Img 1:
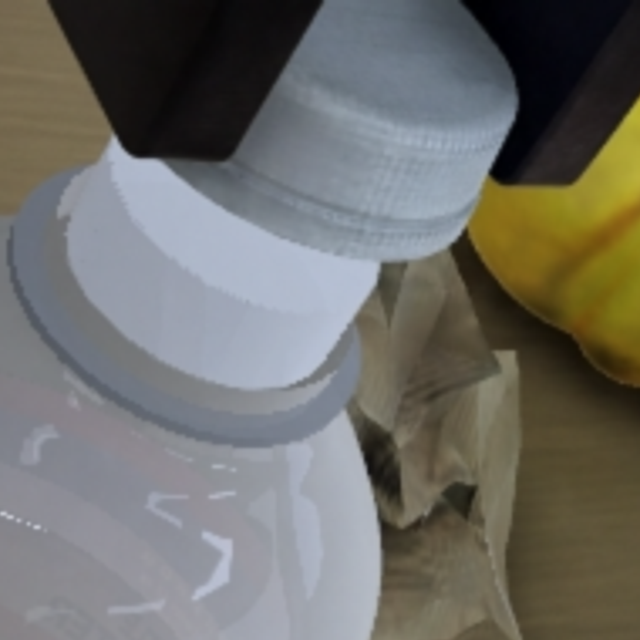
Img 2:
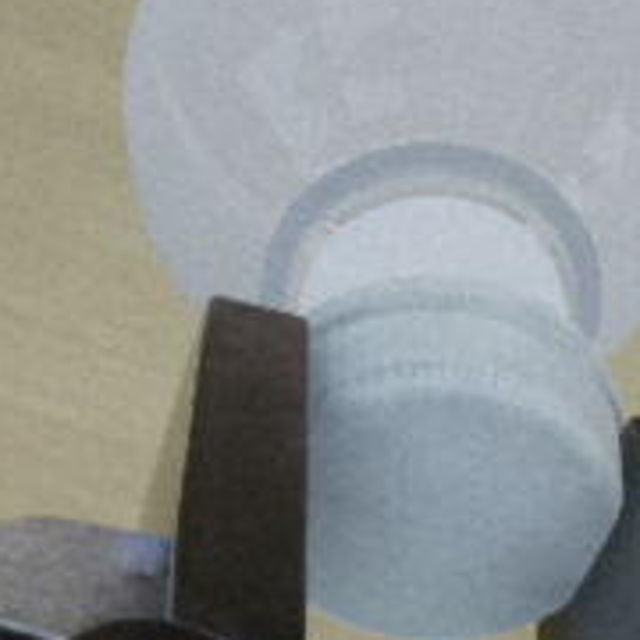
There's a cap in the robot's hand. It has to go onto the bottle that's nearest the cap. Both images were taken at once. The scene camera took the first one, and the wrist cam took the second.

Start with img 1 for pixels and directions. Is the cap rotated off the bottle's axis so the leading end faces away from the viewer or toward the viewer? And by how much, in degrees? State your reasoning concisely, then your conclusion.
If it were straight, the cap would be seen about 56° from end-on
It's seen about 60° from end-on
Its back end leans 60 - 56 = 4° away from the viewer, so its leading end points toward the viewer
So: 4 degrees toward
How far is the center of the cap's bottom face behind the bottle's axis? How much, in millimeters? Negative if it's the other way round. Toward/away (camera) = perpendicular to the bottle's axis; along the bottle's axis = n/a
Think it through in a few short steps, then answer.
Img 1: leading end at (295, 137), bottle at (251, 204)
Img 2: leading end at (435, 421), bottle at (435, 370)
Let g be the gap along the axis, d the offset away from img 1's camera, and s the offset to the right in img 1
s ≈ 0.3 mm
In img 1 it looks 6.1 mm out along the axis: 0.8 g + 0.6 d = 6.1
In img 2 it looks -0.3 mm across the axis (right is positive): -0.91 d - 0.41 s = -0.3
Solving: g = 7.5 mm, d = 0.2 mm
So: 0.2
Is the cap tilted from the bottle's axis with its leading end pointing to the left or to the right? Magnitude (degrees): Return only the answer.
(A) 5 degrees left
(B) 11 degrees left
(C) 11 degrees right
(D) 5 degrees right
D
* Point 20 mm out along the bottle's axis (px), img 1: (366, 13)
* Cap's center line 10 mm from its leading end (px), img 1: (347, 29)
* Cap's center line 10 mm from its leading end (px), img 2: (434, 511)
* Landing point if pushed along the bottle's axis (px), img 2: (432, 369)
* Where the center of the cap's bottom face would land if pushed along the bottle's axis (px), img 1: (254, 205)
